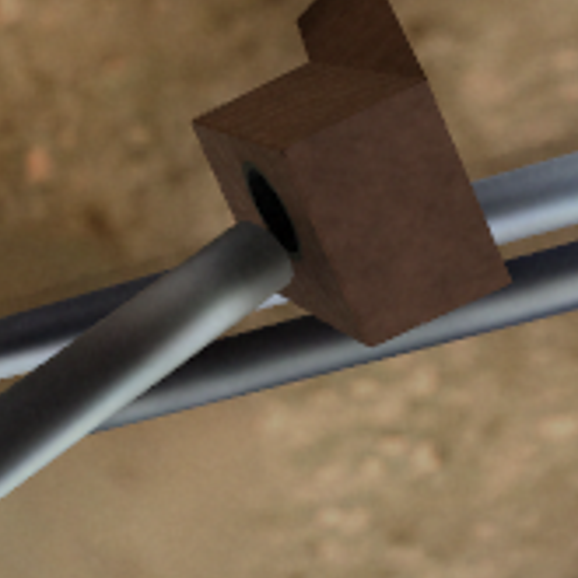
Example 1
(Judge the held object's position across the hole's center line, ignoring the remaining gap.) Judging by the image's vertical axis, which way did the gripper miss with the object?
Down
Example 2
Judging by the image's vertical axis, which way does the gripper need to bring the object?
Up
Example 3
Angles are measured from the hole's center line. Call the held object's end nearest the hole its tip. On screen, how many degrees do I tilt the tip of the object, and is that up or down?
9.4°, down
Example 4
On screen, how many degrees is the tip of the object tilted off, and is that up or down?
9.4°, up
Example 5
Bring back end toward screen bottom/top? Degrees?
Toward screen top, 9.4°
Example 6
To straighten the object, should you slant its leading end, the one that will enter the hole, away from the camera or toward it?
toward
